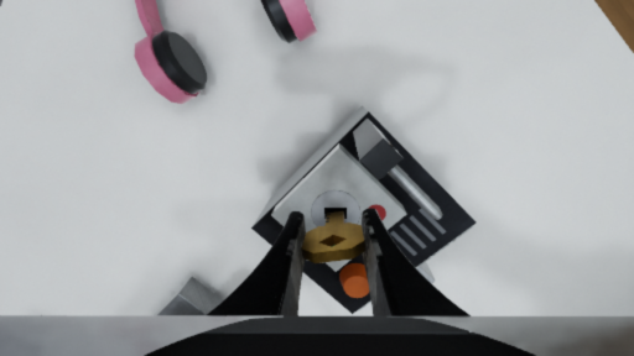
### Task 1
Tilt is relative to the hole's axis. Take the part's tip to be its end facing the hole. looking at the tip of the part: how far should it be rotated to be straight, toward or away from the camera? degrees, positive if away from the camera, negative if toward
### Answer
-6°

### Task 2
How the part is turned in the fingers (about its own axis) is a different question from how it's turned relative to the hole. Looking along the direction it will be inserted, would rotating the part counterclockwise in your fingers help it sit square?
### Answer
No

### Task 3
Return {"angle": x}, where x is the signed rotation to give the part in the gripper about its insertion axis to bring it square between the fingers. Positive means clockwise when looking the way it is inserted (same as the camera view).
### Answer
{"angle": 8}

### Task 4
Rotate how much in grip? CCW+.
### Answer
-8°

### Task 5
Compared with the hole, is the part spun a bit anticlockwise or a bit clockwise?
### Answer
anticlockwise

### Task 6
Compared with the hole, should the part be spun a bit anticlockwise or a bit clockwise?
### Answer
clockwise
